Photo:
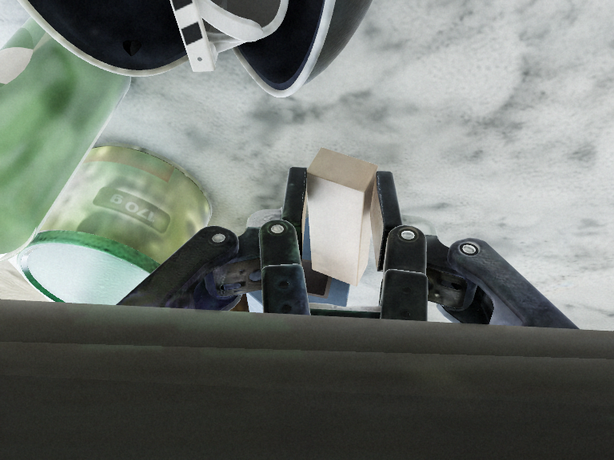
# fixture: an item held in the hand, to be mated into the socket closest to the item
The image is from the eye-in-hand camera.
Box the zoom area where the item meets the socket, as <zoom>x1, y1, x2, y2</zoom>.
<zoom>220, 150, 470, 400</zoom>
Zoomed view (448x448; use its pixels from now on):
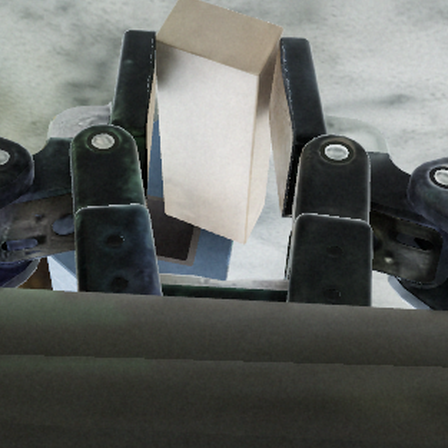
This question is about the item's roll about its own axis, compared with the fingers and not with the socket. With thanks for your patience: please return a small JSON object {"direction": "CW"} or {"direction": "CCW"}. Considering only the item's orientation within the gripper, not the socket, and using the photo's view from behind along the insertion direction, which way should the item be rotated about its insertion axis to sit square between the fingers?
{"direction": "CCW"}
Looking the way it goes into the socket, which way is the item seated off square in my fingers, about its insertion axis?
Clockwise
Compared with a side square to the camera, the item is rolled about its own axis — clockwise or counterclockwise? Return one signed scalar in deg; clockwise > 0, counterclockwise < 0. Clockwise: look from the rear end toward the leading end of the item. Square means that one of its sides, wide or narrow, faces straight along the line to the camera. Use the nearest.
22
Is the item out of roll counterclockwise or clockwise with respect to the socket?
clockwise
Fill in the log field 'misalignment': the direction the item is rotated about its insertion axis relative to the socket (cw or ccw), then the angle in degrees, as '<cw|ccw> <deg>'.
cw 13
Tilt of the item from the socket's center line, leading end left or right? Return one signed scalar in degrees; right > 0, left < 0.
3
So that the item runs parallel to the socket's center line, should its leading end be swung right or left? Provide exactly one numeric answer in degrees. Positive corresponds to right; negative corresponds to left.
-3
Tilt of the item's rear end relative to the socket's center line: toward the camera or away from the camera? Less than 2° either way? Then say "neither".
neither
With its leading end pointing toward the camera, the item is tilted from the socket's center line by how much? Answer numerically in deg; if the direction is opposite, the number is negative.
-1
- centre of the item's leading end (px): (214, 209)
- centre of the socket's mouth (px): (145, 225)
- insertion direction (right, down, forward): [-0.01, 0.57, 0.82]
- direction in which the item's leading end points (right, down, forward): [0.04, 0.56, 0.83]
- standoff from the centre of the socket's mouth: 10.6 mm
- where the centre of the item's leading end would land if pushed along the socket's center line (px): (212, 227)
